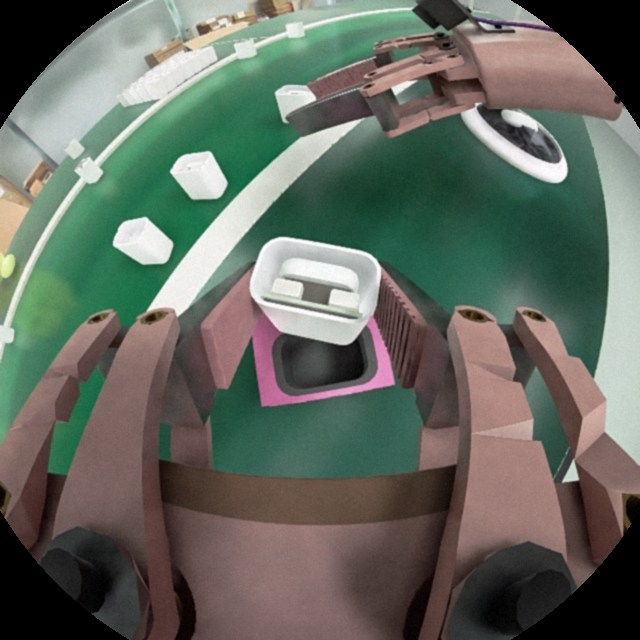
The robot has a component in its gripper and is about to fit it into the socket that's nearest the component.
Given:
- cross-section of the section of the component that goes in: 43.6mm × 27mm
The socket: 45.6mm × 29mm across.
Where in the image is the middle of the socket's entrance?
(323,358)
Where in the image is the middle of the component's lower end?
(317,314)
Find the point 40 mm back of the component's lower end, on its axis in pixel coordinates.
(315,283)
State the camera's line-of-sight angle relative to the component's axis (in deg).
16 degrees
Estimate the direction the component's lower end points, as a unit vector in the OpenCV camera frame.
[0.01, 0.26, 0.96]
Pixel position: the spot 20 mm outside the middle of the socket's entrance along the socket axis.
(320,354)
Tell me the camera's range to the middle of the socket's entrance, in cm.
13.8 cm
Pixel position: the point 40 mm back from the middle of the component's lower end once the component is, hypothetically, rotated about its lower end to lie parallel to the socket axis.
(306,285)
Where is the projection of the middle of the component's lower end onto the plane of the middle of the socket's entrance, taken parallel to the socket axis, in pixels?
(320,320)
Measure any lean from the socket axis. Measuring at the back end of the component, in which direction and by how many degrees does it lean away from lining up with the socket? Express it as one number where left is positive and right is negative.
-5°
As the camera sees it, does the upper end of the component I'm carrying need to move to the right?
No
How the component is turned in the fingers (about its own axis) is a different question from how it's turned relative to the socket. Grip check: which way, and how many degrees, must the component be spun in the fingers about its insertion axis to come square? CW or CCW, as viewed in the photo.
CCW 13°
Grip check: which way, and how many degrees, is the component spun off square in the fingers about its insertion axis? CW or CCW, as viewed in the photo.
CW 13°
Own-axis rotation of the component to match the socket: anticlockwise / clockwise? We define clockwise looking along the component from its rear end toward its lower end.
anticlockwise
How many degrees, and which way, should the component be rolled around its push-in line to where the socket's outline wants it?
22° counterclockwise.
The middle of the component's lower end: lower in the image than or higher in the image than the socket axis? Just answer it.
higher
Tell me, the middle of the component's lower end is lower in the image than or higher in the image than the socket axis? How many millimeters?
higher, 21.0 mm
